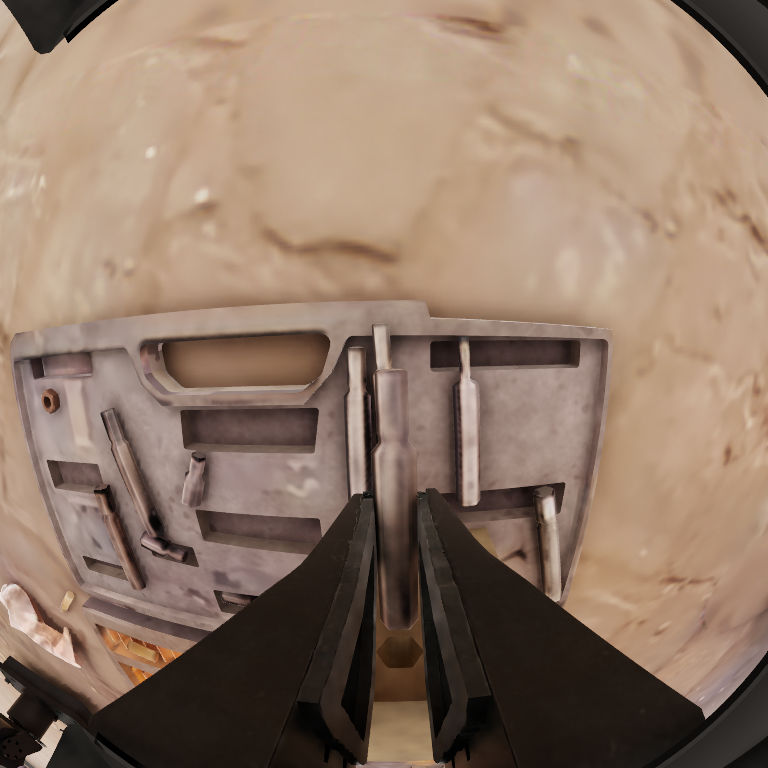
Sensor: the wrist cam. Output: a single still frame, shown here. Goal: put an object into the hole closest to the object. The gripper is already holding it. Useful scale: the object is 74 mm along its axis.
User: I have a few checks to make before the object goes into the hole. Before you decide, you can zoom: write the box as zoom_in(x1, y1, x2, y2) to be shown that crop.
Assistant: zoom_in(330, 528, 570, 768)
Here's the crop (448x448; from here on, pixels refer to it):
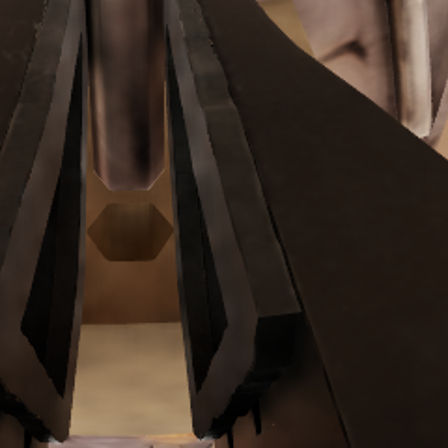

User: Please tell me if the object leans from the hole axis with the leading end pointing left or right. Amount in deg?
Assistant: 0°

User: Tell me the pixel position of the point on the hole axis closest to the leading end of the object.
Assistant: [128, 172]

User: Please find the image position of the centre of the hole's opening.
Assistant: [130, 231]

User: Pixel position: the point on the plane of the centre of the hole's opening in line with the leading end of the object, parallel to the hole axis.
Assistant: [130, 232]

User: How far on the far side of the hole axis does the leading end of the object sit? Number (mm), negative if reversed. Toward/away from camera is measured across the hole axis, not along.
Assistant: -0.3

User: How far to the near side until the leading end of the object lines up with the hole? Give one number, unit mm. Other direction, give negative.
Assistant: -0.3

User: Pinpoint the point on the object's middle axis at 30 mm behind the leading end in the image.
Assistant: [124, 18]

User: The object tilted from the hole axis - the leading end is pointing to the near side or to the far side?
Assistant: Near side

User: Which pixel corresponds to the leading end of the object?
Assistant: [129, 174]

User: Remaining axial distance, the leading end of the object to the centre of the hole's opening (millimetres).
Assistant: 16.3 mm
